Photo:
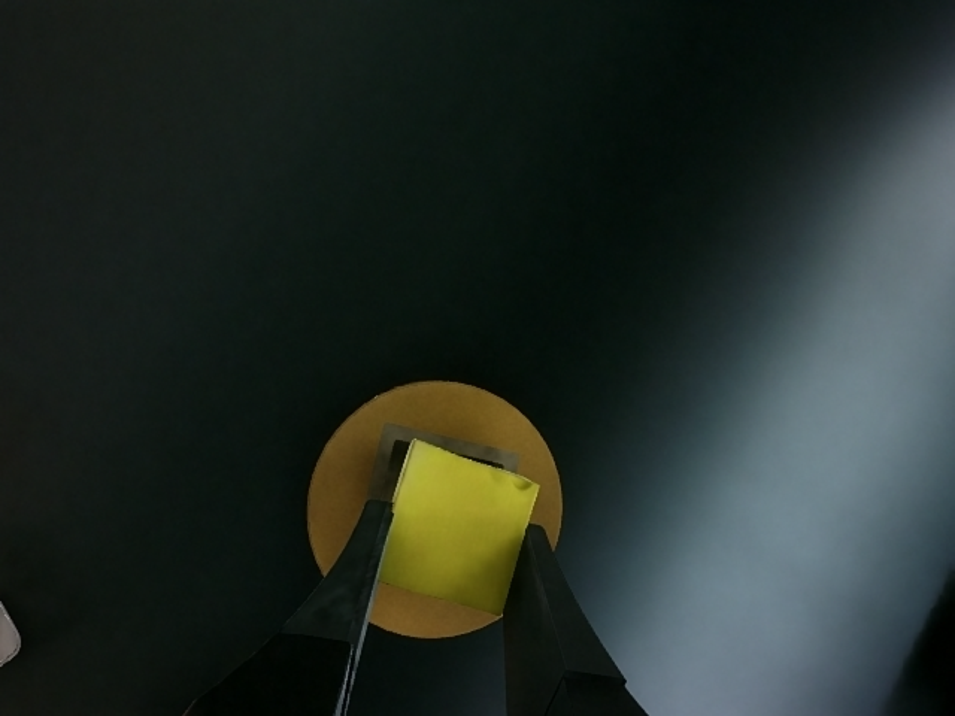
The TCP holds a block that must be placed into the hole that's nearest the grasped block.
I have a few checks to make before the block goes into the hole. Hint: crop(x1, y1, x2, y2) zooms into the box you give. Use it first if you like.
crop(310, 390, 570, 650)
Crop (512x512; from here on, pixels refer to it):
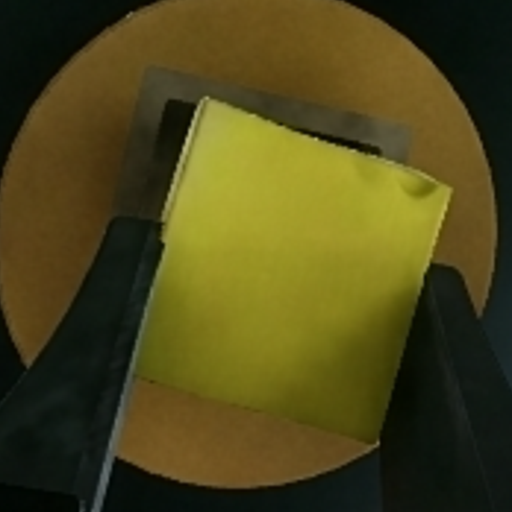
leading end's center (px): (269, 245)
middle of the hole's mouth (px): (251, 234)
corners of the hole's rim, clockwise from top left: (165, 98), (385, 143), (336, 370), (112, 329)
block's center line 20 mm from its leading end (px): (280, 261)
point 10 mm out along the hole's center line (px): (255, 248)
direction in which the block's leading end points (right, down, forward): [-0.12, 0.14, 0.98]
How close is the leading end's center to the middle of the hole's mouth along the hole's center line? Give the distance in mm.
Unclear from nearly end-on: about 0 to 20 mm. A side view would settle it.
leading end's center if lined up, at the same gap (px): (255, 249)
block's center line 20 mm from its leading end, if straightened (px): (280, 278)
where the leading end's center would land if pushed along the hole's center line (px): (264, 230)
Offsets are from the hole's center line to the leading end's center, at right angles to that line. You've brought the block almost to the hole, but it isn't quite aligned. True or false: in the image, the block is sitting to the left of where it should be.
False
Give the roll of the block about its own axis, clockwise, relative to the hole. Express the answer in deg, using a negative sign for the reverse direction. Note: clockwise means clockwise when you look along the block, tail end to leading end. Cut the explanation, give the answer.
5
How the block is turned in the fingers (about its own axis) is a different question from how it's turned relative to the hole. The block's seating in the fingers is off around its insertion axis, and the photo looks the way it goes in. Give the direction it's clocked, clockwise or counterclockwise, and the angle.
clockwise, 6°
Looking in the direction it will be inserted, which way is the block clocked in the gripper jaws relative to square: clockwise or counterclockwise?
Clockwise
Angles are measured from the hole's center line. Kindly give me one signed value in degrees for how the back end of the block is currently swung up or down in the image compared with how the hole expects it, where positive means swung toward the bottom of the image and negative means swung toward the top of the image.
-6°
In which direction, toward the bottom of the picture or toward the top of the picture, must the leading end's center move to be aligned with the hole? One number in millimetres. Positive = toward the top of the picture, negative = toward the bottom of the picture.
-1
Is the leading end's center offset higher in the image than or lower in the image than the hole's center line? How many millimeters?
1 mm higher
